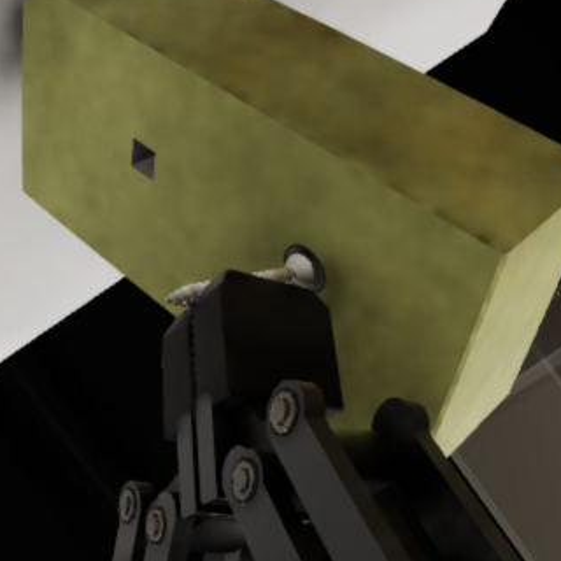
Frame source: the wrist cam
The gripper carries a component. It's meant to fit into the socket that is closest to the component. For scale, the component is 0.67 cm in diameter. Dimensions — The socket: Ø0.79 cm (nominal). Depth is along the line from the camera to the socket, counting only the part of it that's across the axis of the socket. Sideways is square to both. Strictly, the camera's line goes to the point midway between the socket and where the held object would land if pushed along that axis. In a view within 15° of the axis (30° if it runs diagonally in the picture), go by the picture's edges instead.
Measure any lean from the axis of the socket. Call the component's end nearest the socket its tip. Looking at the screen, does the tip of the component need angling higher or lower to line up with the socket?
Higher
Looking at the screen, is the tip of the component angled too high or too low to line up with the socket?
Too low
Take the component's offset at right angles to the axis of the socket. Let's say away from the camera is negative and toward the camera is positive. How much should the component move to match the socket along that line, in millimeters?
-2.3 mm
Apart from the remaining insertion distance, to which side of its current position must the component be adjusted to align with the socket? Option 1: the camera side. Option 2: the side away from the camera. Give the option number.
2
